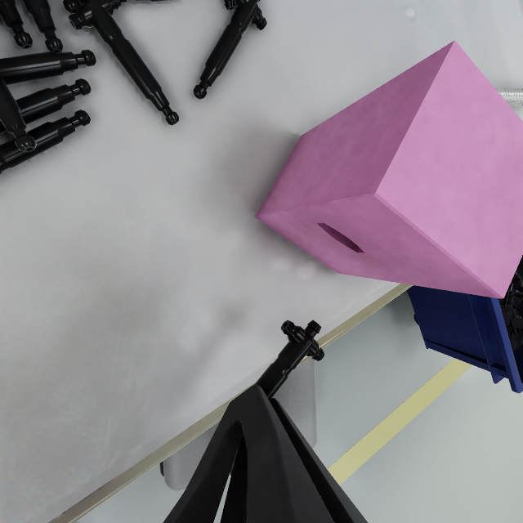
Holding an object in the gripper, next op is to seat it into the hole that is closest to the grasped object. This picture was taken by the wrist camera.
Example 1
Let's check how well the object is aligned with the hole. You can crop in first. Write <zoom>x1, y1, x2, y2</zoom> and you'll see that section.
<zoom>170, 180, 440, 450</zoom>
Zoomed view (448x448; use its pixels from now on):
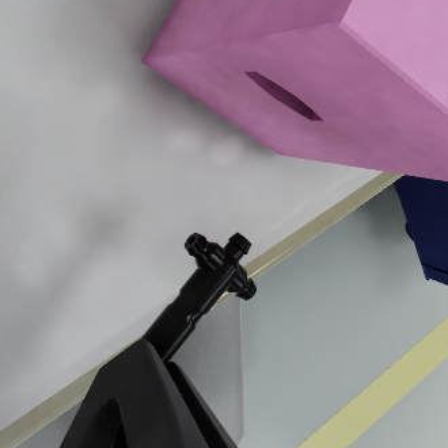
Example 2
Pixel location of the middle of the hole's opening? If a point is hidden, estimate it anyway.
(284, 97)
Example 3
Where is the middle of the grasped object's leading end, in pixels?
(244, 238)
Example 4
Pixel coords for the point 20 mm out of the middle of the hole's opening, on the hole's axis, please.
(244, 172)
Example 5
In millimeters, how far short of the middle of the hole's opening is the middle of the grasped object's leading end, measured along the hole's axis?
32.7 mm
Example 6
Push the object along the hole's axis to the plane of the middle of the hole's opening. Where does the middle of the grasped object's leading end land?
(305, 120)
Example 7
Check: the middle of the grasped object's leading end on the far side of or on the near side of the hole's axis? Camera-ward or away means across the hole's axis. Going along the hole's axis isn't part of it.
far side
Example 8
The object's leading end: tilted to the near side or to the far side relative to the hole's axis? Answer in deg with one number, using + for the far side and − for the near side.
3
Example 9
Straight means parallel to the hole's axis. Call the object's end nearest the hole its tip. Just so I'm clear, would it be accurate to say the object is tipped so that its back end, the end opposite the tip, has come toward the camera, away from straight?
Yes
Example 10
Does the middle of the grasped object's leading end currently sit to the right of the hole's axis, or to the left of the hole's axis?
right
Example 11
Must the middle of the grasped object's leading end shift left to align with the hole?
yes
